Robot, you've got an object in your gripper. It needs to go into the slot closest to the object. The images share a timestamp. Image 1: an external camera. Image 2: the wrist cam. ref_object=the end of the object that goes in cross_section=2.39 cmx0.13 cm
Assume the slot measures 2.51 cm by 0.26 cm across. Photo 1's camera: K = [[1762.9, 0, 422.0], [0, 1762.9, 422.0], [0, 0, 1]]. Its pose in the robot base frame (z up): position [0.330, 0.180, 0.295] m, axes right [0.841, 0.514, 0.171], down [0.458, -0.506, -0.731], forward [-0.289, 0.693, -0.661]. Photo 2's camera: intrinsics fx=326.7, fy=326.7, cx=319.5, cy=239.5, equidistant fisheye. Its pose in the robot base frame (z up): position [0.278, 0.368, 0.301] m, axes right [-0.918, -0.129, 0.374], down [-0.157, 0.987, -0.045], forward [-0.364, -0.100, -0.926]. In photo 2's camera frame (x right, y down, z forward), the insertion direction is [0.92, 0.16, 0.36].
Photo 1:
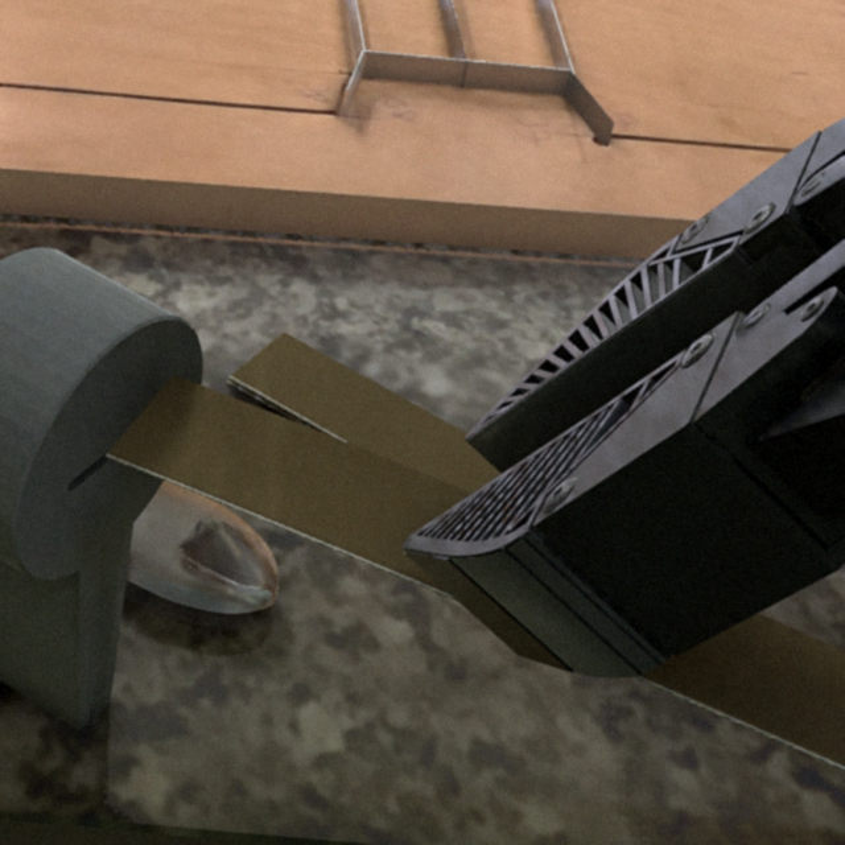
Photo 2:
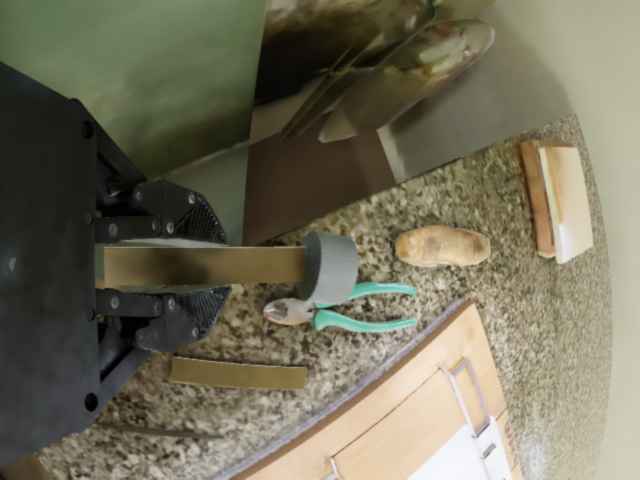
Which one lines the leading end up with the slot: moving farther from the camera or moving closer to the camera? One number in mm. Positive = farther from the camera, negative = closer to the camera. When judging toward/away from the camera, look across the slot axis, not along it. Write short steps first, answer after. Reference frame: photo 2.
Photo 2: leading end at x=306, y=263, slot at x=307, y=265
Photo 1: leading end at x=140, y=414, slot at x=114, y=450
Let g be the gap along the axis, d the offset away from photo 2's camera, and s the offset downward in photo 2
s ≈ -1.1 mm
In photo 2 it looks 0.9 mm out along the axis: 0.94 g + 0.34 d = 0.9
In photo 1 it looks -7.5 mm across the axis (down is positive): 0.66 d - 0.75 s = -7.5
Solving: g = 5.5 mm, d = -12.6 mm
So: 12.6

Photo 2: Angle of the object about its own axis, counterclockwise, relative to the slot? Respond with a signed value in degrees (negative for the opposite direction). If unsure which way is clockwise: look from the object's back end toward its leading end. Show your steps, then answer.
Across its leading end, its midline runs from x=305, y=247 to x=306, y=280
Matched to the slot, that would run from x=305, y=247 to x=306, y=280
So it's rolled about 0°
So: 0

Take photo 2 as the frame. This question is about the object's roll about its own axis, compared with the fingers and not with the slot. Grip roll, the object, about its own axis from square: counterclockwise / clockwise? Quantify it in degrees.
clockwise, 1°

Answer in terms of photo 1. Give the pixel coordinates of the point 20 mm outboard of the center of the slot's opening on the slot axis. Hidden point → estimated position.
x=206, y=504

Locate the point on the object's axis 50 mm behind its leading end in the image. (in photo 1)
x=408, y=527

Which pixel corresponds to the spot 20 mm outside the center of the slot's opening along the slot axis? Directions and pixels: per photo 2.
x=280, y=261

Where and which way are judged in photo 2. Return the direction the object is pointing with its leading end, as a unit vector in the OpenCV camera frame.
[0.93, 0.00, 0.37]

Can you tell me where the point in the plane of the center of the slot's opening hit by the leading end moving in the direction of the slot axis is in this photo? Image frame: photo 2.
x=313, y=264

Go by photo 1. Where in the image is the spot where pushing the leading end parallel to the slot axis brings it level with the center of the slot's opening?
x=115, y=400

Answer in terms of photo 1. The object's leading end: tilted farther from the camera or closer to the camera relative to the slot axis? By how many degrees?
closer, 6°

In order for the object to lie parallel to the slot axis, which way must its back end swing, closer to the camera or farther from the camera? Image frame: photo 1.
closer
